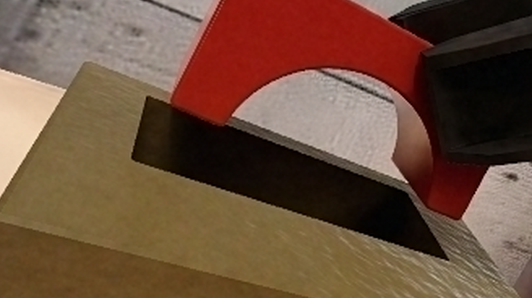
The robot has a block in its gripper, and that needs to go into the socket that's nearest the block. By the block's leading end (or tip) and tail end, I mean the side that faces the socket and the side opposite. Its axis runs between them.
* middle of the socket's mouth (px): (301, 179)
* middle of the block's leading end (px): (319, 147)
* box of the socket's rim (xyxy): [130, 94, 450, 261]
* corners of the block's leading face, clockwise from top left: (177, 70), (420, 173), (460, 223), (166, 106)
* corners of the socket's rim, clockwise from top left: (146, 94), (406, 191), (450, 261), (130, 160)
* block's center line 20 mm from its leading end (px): (365, 63)
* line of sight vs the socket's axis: 70°
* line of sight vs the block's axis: 77°
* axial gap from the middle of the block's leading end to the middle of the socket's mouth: 8 mm
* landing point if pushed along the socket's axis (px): (301, 180)
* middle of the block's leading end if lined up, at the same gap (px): (319, 146)
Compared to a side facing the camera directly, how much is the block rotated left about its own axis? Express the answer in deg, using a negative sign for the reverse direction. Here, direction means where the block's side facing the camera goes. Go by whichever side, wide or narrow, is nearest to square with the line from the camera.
-16
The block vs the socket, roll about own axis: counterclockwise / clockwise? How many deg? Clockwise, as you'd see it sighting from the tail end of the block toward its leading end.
3° clockwise
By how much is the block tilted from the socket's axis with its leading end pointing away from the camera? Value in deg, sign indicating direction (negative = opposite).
-4
